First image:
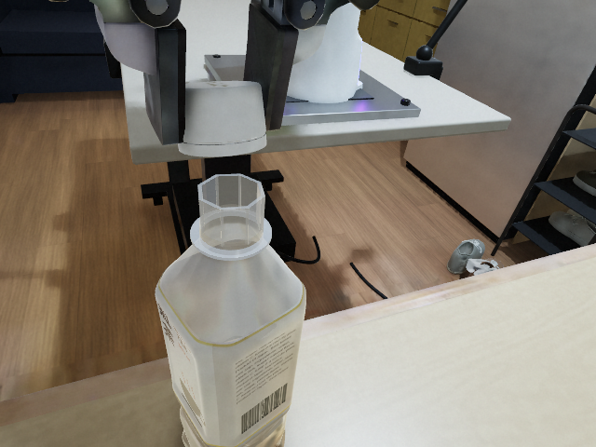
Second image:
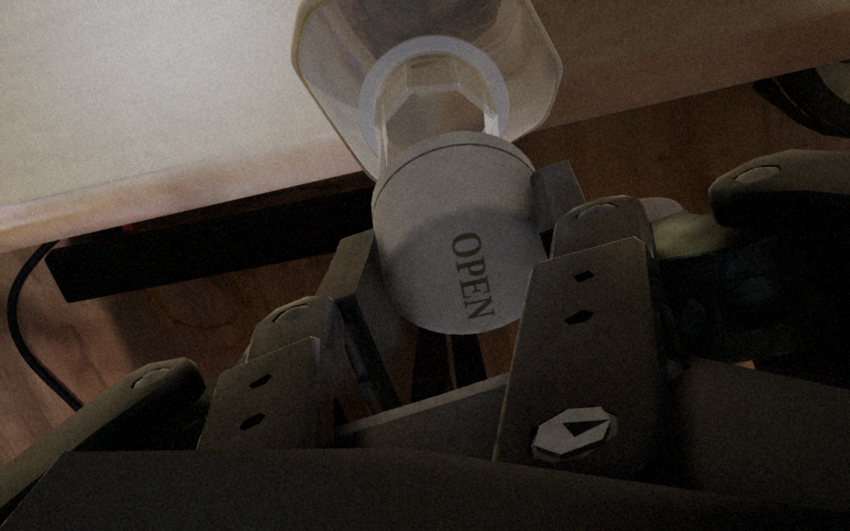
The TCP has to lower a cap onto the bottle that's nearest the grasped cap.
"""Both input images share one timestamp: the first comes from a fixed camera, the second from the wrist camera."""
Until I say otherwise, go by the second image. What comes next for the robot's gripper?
Tilt the cap's rear end 3° left and 14° toward the camera, pivoting on its leading end. Shift the cap 2 mm left and 5 mm toward the camera. Then push it straight on.
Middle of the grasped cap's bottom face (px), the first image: [223, 146]
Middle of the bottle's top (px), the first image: [231, 190]
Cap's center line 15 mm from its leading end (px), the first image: [218, 103]
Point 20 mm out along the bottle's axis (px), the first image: [230, 141]
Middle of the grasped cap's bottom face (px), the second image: [455, 201]
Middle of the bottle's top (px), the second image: [437, 144]
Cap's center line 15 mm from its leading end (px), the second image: [467, 254]
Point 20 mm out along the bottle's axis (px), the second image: [442, 185]
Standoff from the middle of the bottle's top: 16 mm
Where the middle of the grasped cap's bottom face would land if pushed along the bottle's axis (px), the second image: [450, 168]
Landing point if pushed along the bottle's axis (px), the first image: [224, 183]
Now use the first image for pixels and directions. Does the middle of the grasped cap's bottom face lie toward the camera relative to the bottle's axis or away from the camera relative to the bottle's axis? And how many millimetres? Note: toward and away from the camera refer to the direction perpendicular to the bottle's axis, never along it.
5 mm away
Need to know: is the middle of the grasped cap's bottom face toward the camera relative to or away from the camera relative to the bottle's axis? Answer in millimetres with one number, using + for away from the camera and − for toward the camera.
+5
